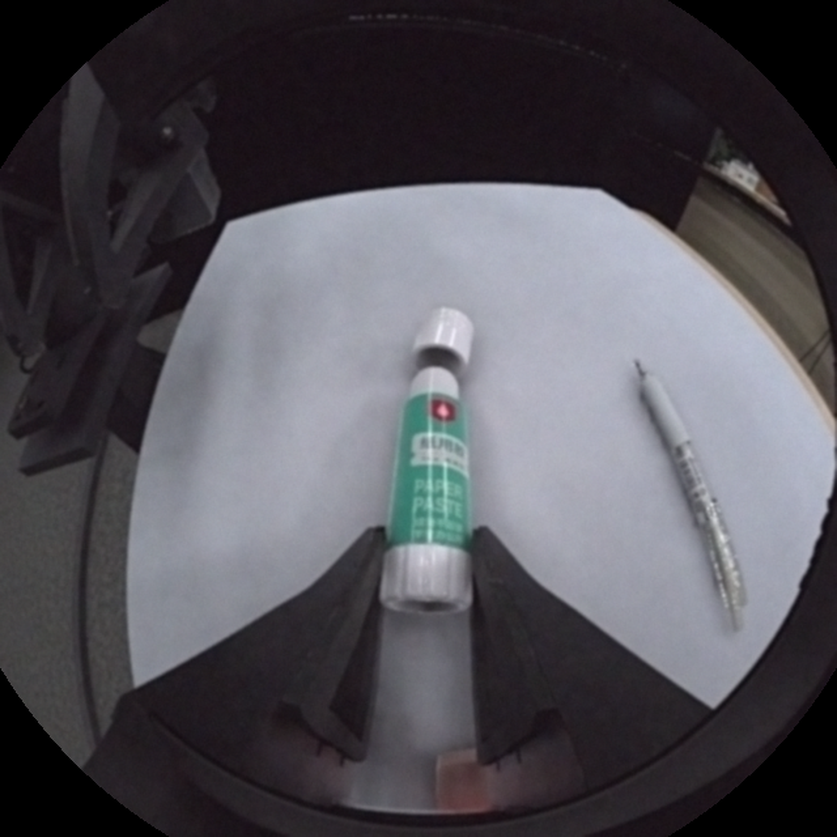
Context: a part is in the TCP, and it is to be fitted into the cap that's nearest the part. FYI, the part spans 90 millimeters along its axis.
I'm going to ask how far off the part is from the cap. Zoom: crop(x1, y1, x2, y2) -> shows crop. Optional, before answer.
crop(310, 270, 580, 540)
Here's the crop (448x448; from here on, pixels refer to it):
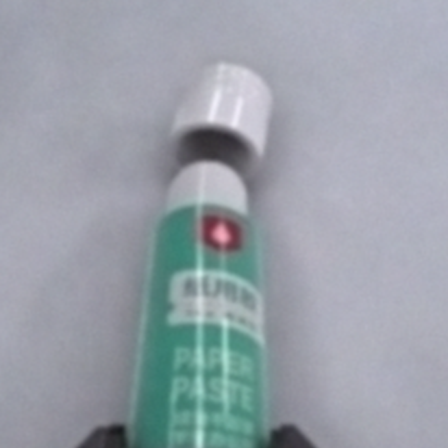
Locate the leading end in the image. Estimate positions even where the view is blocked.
(207, 188)
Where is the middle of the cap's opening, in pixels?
(213, 156)
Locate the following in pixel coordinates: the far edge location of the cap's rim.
(207, 181)
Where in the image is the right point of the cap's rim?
(251, 166)
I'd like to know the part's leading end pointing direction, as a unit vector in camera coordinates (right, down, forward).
[0.06, -0.73, 0.68]
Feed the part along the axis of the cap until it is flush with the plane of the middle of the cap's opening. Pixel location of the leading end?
(214, 159)
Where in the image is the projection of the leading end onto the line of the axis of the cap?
(206, 185)
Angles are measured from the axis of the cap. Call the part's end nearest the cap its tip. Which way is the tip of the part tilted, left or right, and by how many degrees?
Left, 7.9 degrees
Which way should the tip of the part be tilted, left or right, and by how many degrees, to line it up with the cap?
Right, 7.9 degrees
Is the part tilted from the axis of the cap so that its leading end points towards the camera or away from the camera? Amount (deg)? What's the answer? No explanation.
Away, 10.5°
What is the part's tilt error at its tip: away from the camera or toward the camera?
The tip is off by 10.5° away from the camera.
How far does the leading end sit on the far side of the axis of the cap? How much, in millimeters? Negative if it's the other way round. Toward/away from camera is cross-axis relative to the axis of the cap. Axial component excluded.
1.0
